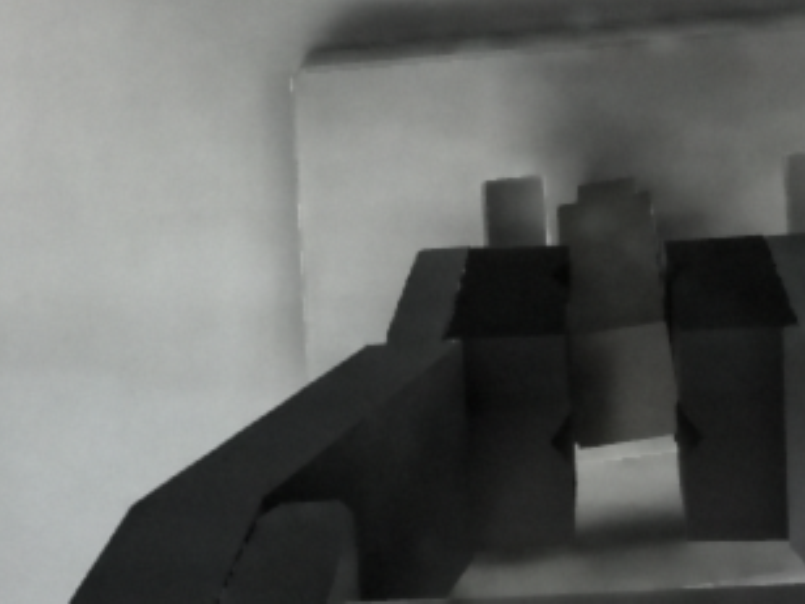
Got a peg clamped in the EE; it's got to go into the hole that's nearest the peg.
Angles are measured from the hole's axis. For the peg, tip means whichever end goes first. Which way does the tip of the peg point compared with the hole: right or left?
Right
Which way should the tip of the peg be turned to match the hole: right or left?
Left
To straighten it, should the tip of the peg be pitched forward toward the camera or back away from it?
The tip should be pitched forward toward the camera.
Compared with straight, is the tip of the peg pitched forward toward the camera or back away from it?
The tip is pitched back away from the camera.
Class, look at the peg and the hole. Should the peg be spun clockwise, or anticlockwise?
clockwise
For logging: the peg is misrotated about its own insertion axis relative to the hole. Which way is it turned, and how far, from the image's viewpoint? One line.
counterclockwise 6 degrees
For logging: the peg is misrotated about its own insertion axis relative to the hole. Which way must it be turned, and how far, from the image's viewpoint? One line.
clockwise 6 degrees
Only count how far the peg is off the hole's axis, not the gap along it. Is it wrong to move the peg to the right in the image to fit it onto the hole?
Yes
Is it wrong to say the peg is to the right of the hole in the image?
No
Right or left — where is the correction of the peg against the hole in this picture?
Left
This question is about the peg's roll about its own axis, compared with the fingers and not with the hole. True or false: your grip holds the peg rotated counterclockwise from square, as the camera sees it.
True
